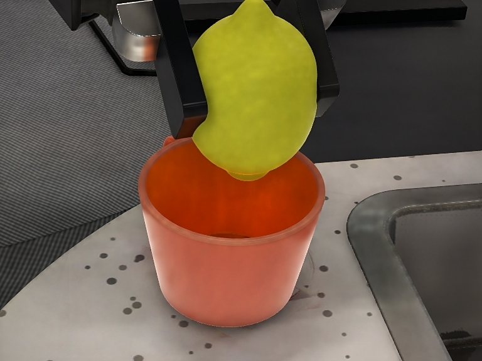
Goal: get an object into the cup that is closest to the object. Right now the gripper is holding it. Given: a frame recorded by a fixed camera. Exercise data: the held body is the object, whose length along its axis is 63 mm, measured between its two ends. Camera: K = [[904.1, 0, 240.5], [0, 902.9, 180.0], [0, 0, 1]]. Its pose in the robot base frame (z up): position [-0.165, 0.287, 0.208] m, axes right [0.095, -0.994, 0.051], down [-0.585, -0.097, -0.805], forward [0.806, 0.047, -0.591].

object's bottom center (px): x=247, y=171
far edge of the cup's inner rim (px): x=235, y=134
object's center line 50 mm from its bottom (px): x=253, y=38
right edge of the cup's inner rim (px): x=318, y=187
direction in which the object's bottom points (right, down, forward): [-0.03, 0.73, 0.68]
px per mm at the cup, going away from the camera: 1.9
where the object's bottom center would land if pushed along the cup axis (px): x=247, y=172
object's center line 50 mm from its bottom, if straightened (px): x=257, y=27
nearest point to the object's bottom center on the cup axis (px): x=232, y=181
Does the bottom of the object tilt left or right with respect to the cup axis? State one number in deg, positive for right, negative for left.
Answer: +1
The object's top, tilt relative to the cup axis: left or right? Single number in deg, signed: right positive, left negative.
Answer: -1
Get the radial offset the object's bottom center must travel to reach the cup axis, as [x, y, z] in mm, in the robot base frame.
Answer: [-6.0, 4.2, 0.0]
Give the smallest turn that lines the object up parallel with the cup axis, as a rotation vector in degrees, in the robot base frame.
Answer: [1, 7, 0]
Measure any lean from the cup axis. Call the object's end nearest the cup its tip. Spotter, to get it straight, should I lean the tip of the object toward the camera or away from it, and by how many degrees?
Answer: Toward the camera, 7°
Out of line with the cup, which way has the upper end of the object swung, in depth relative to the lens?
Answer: Toward the lens
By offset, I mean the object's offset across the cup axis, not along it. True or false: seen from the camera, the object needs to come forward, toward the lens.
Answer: True
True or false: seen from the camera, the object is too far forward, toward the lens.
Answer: False
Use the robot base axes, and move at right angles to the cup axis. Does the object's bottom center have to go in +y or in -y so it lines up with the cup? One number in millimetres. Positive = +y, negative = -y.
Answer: +4.2
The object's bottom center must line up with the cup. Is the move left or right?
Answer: left
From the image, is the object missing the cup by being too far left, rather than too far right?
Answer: No
